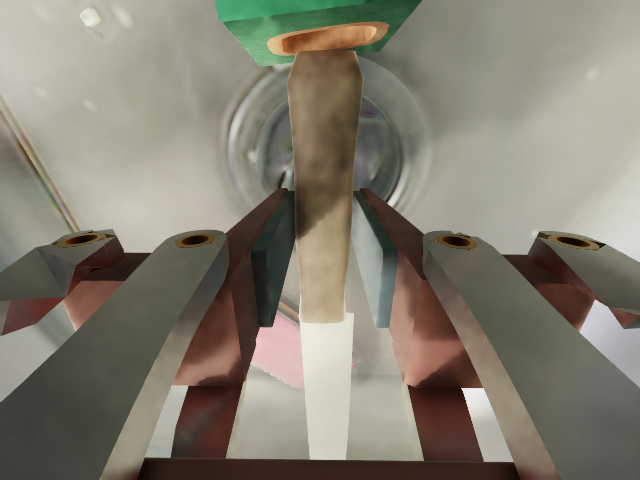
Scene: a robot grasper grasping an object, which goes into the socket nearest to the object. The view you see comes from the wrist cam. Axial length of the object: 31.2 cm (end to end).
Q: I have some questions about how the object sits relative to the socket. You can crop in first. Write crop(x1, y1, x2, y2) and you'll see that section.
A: crop(190, 0, 530, 340)
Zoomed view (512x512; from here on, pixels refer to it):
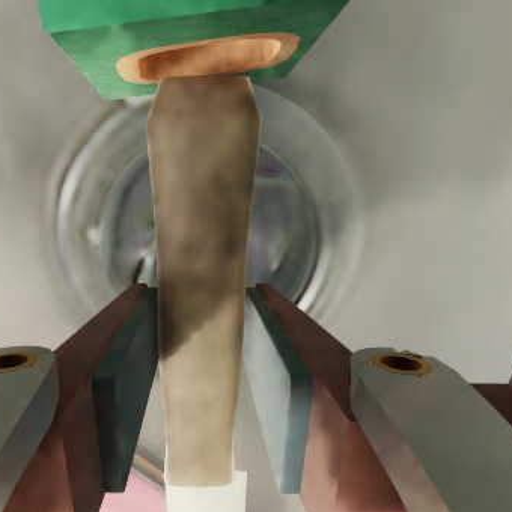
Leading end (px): [204, 75]
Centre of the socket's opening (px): [206, 61]
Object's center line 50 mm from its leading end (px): [201, 308]
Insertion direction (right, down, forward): [-0.11, -0.91, -0.39]
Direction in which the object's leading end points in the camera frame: [0.00, -0.90, -0.44]
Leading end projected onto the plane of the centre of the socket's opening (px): [203, 66]

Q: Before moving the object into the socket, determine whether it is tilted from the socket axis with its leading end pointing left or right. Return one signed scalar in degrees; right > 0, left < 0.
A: 7

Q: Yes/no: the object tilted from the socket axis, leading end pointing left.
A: No

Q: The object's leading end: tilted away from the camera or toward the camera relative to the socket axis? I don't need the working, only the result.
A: Toward

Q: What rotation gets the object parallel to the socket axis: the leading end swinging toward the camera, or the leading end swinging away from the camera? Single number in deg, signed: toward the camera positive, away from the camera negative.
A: -2
